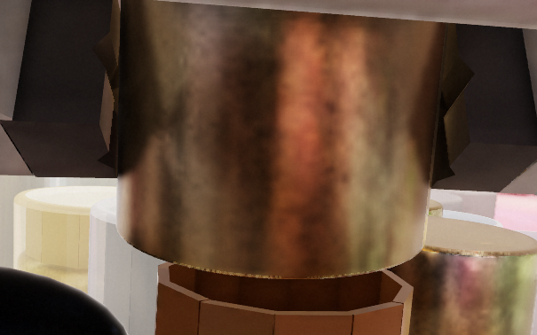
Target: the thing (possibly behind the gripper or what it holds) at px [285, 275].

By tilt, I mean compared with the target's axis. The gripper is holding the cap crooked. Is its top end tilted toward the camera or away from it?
toward

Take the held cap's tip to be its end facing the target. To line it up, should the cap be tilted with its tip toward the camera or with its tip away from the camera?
Tilt it 6° with its tip toward the camera.

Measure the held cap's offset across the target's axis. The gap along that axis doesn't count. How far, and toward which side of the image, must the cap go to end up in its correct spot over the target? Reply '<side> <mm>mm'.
right 2.0mm
